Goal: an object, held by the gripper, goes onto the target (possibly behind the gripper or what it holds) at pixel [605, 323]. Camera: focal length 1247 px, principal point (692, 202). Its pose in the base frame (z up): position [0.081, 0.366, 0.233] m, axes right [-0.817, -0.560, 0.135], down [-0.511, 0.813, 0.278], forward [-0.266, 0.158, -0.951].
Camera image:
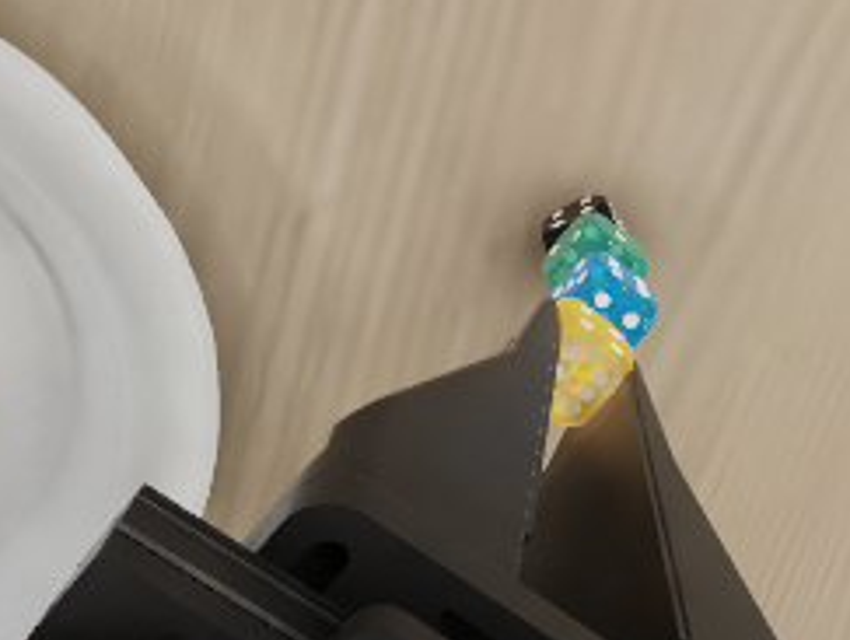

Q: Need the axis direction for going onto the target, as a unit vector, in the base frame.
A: [0.00, 0.00, -1.00]
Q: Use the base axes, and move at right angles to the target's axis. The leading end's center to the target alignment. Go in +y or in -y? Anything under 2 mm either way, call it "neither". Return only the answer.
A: -y
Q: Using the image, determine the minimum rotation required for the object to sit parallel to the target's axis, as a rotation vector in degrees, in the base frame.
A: [1, -2, 0]
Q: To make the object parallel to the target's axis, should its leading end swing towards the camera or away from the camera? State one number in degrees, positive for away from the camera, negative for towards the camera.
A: -1
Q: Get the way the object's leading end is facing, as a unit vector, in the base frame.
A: [-0.04, -0.02, -1.00]
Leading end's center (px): (570, 344)
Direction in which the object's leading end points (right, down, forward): [-0.09, -0.27, 0.96]
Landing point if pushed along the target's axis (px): (568, 325)
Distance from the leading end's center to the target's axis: 5.9 mm
